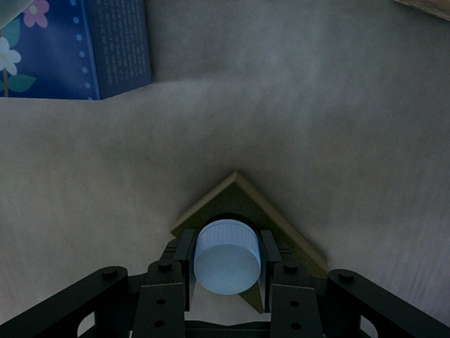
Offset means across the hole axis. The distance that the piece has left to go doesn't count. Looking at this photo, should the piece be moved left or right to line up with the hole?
It should be moved right.
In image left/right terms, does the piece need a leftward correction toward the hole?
No
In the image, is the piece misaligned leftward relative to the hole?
Yes
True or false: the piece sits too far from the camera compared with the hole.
False
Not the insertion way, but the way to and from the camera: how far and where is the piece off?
5.1 mm too close to the camera
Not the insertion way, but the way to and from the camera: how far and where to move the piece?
5.1 mm farther from the camera
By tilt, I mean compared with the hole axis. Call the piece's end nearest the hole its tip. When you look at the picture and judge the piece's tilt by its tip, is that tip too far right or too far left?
The tip is too far left.
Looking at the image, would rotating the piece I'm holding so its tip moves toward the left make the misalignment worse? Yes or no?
Yes
